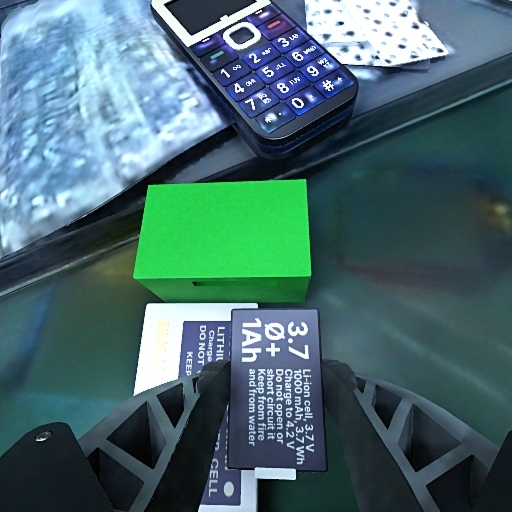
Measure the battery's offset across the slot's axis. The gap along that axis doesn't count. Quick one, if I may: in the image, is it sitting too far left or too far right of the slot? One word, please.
right
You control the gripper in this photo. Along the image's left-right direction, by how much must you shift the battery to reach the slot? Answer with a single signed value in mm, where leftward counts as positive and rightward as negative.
+15 mm
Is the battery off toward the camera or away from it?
toward
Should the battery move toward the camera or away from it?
away
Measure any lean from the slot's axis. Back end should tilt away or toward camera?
toward
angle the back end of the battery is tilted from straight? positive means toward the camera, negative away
-4°
